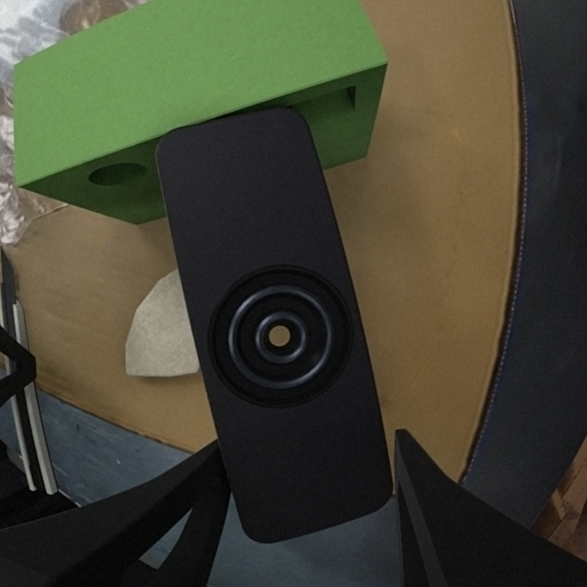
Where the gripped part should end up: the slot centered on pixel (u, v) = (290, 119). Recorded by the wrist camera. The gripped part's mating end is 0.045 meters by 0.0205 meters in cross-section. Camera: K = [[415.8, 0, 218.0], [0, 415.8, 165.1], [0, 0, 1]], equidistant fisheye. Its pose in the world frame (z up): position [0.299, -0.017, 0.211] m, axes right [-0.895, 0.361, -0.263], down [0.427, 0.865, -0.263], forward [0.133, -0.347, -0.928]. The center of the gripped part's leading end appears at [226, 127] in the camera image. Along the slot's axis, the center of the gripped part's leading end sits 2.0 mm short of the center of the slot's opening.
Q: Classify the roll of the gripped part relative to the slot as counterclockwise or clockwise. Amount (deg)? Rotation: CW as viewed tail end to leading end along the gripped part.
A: clockwise, 16 deg

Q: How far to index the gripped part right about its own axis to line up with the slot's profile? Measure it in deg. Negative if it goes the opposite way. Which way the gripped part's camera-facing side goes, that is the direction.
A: -16

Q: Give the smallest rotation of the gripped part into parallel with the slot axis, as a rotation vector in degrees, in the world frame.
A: [2, 0, 1]

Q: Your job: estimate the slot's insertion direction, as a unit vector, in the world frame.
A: [-0.15, -0.99, 0.00]

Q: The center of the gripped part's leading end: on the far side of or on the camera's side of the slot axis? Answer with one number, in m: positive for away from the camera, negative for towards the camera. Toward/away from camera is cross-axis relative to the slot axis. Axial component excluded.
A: -0.013

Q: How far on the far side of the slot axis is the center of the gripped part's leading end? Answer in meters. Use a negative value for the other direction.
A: -0.013

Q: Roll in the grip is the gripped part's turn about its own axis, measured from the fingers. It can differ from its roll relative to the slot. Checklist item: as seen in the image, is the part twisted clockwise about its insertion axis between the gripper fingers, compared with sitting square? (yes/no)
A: Yes

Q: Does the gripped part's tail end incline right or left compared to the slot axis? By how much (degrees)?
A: left, 1 deg

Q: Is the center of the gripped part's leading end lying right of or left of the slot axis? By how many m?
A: left, 0.020 m

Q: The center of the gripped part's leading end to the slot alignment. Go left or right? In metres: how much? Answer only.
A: right, 0.020 m

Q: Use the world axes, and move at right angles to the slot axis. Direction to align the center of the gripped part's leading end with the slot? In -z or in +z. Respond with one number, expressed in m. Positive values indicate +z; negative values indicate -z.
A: -0.014

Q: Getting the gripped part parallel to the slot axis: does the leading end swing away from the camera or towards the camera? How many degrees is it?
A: away, 2 deg

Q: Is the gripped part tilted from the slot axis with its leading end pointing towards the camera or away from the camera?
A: towards
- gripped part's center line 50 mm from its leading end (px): [266, 291]
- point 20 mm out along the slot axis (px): [307, 175]
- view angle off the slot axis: 68 deg
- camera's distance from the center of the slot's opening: 13.9 cm
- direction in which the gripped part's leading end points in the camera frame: [-0.22, -0.93, 0.29]
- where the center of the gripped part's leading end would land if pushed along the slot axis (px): [225, 121]
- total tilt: 2 deg
